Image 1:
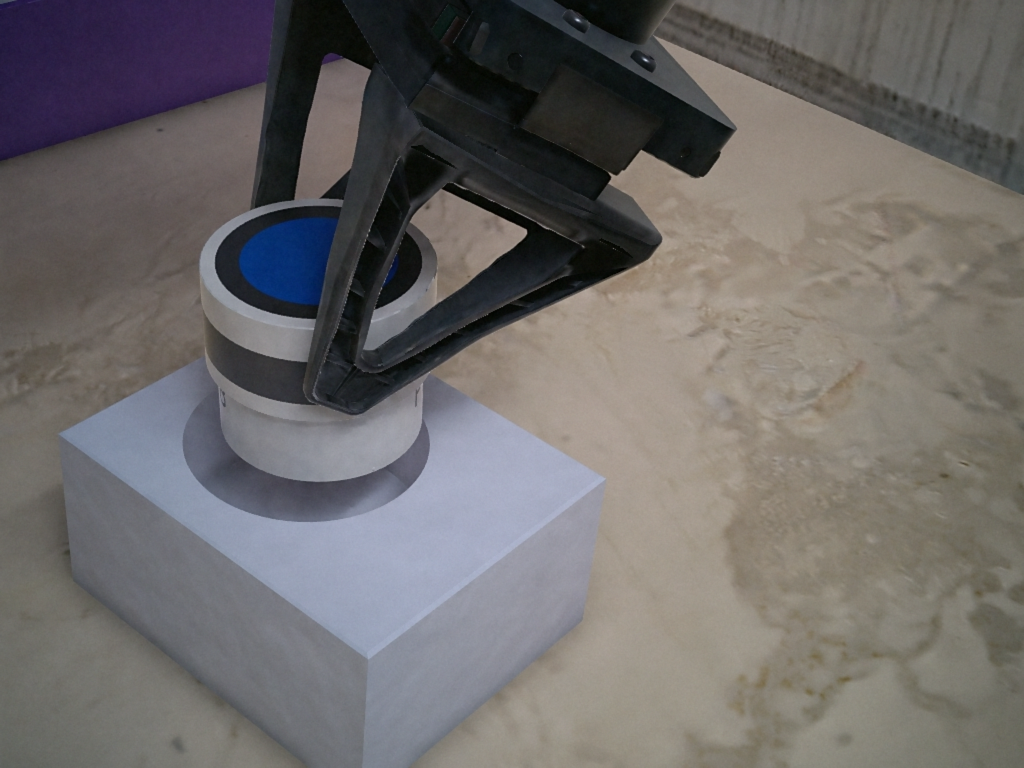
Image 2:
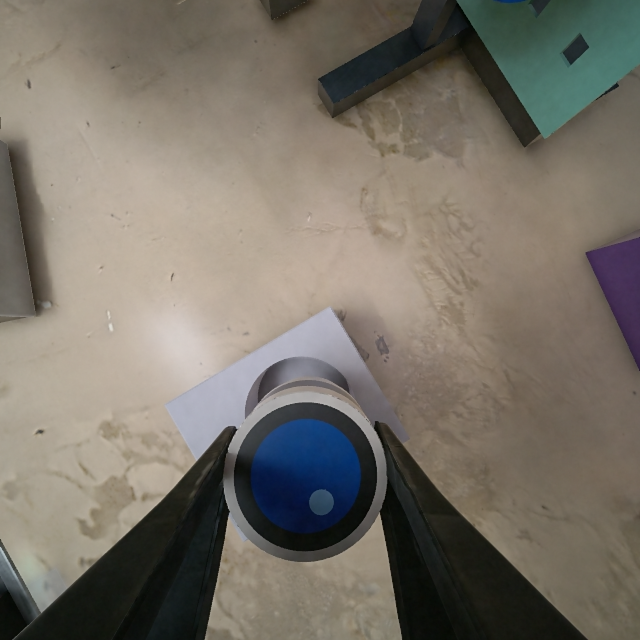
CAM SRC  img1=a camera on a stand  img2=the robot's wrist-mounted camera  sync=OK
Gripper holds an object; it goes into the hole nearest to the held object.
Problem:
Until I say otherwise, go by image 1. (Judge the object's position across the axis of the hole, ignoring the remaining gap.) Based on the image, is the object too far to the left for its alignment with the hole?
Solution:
No

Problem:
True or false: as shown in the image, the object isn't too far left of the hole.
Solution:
True

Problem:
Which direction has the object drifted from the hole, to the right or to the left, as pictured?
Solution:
It has drifted to the right.

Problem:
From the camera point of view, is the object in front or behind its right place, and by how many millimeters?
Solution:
Behind, 5.4 mm

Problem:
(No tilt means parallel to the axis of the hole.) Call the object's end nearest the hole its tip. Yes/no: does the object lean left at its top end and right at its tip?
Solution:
yes
